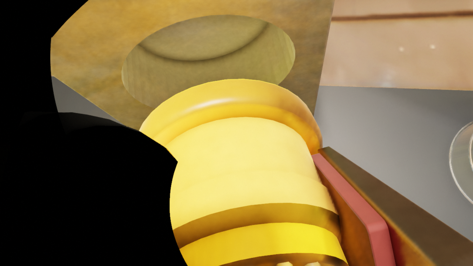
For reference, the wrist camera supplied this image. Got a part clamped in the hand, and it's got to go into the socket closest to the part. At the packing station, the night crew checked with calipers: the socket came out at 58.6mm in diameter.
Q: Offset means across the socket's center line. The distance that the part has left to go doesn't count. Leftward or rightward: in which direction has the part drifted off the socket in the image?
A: Rightward
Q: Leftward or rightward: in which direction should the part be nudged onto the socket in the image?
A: Leftward
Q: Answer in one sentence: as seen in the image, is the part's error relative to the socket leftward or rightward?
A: Its error is rightward.
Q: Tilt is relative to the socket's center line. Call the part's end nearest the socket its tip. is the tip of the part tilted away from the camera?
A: yes
